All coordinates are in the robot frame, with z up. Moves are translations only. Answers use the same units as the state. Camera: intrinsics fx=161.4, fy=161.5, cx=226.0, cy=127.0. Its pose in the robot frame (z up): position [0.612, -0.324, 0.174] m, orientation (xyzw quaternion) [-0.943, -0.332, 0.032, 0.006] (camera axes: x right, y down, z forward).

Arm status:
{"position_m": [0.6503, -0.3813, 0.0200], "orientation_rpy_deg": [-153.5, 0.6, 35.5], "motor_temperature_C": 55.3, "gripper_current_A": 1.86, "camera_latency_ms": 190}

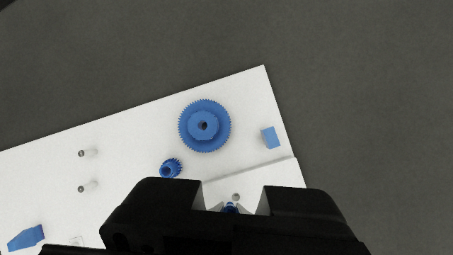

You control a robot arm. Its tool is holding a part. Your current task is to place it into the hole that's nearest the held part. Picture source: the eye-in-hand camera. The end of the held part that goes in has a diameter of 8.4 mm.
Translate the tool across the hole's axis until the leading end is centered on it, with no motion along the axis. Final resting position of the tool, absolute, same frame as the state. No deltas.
[0.6508, -0.3720, 0.0200]
